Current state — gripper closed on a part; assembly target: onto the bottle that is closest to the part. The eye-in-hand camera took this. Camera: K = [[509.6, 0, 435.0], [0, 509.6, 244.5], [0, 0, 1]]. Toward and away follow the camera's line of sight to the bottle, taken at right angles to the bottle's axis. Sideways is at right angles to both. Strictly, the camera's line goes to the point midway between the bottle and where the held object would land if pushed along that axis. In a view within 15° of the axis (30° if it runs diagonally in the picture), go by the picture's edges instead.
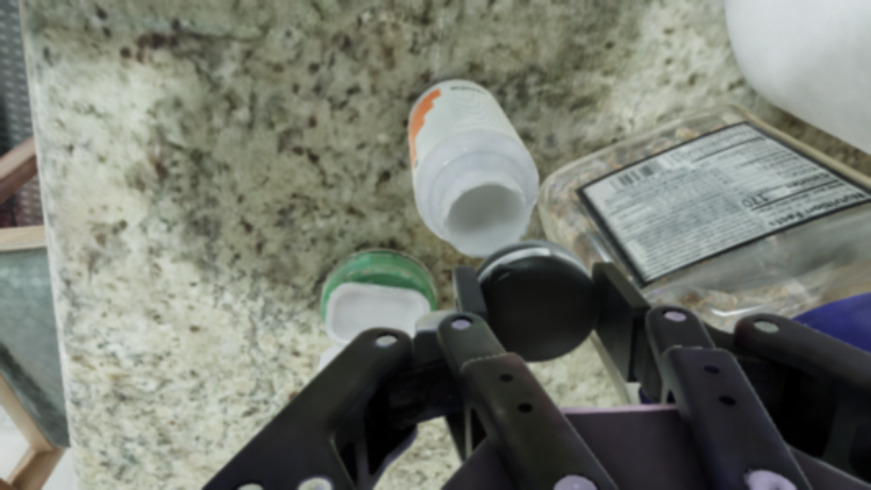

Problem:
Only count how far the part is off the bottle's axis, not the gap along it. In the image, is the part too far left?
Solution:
No
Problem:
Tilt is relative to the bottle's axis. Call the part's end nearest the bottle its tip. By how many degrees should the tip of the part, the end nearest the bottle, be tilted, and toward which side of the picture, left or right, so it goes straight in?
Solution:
3.5° to the left
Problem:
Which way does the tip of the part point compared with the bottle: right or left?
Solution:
Right
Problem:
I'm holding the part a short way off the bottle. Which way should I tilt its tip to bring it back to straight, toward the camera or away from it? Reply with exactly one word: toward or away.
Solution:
toward
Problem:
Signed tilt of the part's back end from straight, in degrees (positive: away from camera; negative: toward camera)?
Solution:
-4.2°
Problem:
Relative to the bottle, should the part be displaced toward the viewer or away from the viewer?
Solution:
Toward the viewer
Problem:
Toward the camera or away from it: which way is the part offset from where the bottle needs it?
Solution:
Away
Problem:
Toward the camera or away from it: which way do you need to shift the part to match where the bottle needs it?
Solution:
Toward
